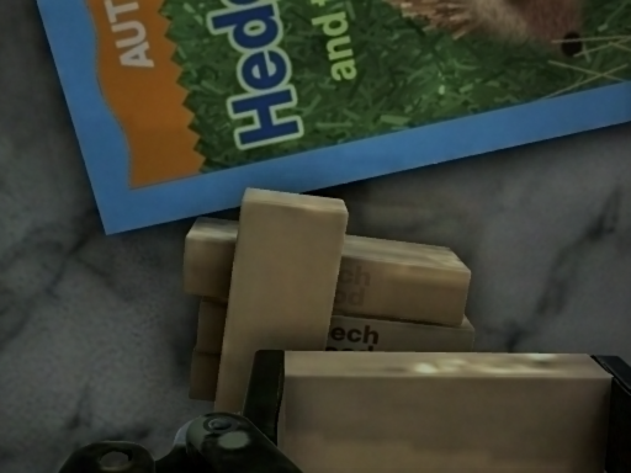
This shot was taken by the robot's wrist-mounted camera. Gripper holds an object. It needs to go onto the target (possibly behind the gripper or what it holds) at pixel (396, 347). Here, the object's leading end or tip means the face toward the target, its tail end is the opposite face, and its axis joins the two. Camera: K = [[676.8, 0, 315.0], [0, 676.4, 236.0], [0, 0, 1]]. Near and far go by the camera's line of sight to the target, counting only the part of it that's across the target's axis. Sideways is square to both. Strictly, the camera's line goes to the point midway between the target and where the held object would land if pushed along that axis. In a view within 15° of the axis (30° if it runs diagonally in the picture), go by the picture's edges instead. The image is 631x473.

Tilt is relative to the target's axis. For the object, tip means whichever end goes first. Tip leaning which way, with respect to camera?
Away from the camera.

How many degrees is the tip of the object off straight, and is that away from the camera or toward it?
4°, away from the camera

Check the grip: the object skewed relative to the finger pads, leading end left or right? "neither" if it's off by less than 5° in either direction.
neither

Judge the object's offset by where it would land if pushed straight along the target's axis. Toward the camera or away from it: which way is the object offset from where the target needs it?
Away

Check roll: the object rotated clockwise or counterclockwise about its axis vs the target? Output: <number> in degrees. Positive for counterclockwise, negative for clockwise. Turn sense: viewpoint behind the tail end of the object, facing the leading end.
6

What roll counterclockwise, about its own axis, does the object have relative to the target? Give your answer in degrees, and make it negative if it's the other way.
6

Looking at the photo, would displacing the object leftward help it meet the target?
Yes

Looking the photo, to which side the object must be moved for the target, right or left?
Left
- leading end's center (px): x=426, y=401
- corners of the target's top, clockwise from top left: x=322, y=313, x=477, y=329, x=468, y=380, x=315, y=365
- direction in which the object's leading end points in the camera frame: [-0.01, -0.17, 0.99]
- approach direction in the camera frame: [-0.04, -0.24, 0.97]
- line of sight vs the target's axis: 25°
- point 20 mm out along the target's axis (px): x=409, y=380
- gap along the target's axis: 21.9 mm
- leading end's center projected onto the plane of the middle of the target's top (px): x=410, y=362
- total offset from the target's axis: 6.0 mm
